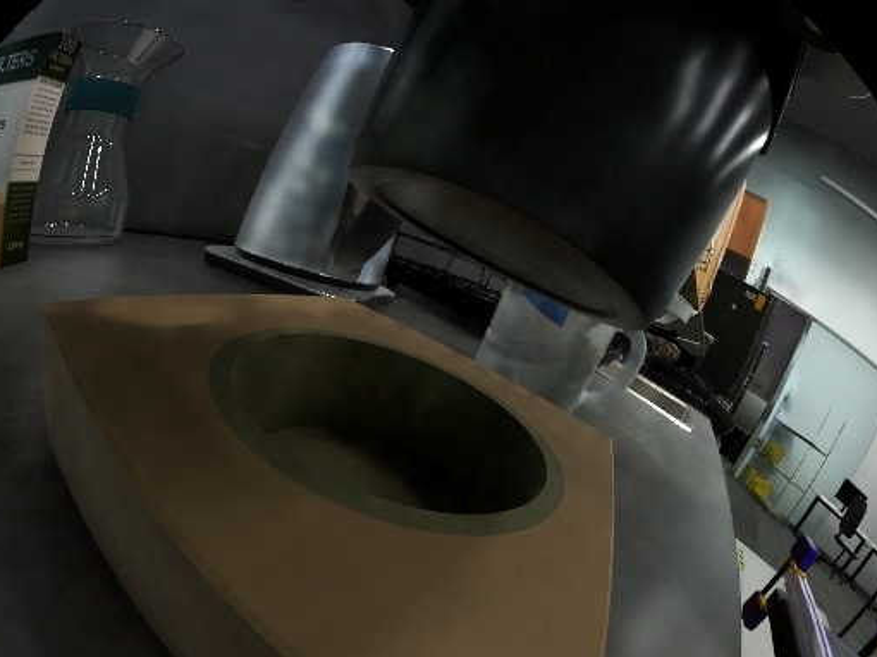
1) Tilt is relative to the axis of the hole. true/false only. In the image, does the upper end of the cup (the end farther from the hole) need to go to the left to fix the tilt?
true
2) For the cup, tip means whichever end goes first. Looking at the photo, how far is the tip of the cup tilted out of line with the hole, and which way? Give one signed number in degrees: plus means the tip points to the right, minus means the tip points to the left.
-5.1°
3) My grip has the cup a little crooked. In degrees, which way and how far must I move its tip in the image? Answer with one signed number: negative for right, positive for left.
-5.1°
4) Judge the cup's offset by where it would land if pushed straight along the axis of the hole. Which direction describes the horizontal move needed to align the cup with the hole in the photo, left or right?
Left
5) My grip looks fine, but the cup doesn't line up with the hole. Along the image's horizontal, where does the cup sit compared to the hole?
To the right of it.
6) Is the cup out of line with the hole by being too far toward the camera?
Yes
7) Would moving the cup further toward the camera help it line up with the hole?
No
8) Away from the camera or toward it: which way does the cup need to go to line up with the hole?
away
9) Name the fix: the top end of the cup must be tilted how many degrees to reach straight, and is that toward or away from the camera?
5.9 degrees toward the camera
